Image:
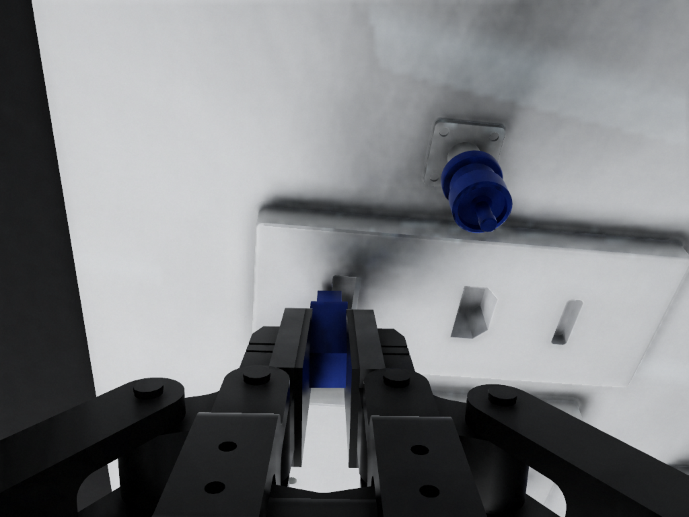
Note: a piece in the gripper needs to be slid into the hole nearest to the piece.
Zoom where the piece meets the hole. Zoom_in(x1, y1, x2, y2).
zoom_in(230, 220, 420, 410)
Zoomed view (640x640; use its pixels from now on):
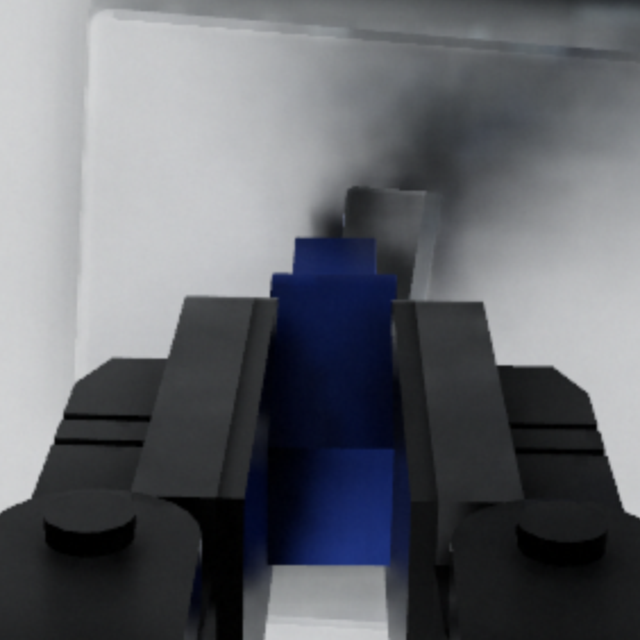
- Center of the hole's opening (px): x=381, y=285
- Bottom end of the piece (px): x=334, y=338
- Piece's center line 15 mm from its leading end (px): x=332, y=429
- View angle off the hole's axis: 39 deg
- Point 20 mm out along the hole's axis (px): x=386, y=455
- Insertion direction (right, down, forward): [-0.02, -0.58, 0.82]
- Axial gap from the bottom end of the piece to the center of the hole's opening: 4 mm
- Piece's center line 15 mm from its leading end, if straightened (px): x=334, y=468
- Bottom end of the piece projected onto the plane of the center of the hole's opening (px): x=334, y=307
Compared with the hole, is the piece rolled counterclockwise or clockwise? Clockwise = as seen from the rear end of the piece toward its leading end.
Counterclockwise
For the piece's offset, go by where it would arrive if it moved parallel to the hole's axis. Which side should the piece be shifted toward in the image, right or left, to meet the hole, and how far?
Right, 4 mm
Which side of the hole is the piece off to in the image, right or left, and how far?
Left, 4 mm
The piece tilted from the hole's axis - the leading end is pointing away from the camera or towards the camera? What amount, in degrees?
14 deg away
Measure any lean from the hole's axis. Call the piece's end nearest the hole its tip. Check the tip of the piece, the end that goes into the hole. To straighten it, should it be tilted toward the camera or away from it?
Toward the camera
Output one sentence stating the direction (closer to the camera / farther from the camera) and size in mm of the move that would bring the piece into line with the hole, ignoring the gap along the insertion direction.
Move it 2 mm closer to the camera.
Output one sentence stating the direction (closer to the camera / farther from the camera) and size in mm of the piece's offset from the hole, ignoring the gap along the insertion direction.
The piece is 2 mm farther from the camera.
